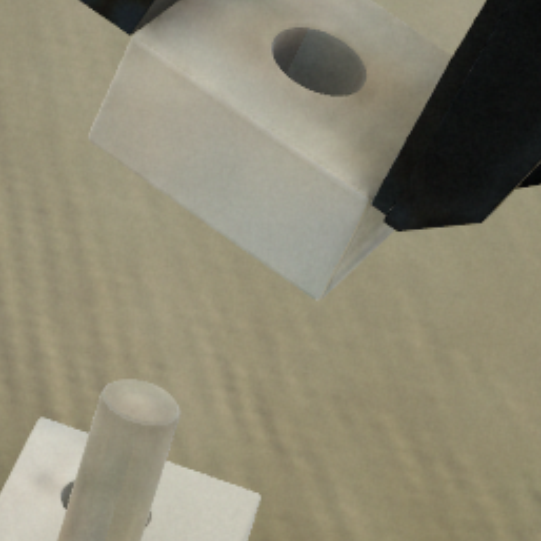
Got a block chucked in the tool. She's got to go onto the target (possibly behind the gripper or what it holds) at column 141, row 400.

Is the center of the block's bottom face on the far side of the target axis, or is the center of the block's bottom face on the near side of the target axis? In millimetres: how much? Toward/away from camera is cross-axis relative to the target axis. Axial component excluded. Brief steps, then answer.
Bottom at (267,164), target at (141,400)
Gap along the axis ≈ 36.1 mm
Pushed straight on, it lands at (180,442)
Its miss has a component of 28.7 px to the near side
Scale that way ≈ 4.66 px/mm
Offset = 28.7 / 4.66 = 6.2 mm
Final answer: 6.2 mm to the near side
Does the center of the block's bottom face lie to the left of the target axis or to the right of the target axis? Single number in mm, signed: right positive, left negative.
+5.5
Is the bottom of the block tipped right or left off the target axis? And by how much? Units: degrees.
7° left
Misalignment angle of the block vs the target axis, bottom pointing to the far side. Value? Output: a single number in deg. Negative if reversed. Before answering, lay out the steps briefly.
Bottom at (267,164)
10 mm back along its center line: (301,95)
If it were straight, that would be at (293,83)
The difference has a component of 7.3 px to the near side
At about 4.24 px/mm, that's 7.3 / 4.24 = 1.7 mm
Its top leans asin(1.7 / 10) = 10° that way, so its bottom points to the far side
Final answer: +10
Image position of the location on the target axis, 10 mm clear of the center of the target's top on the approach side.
(164,325)
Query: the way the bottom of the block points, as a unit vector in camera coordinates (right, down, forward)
[-0.30, 0.69, 0.66]
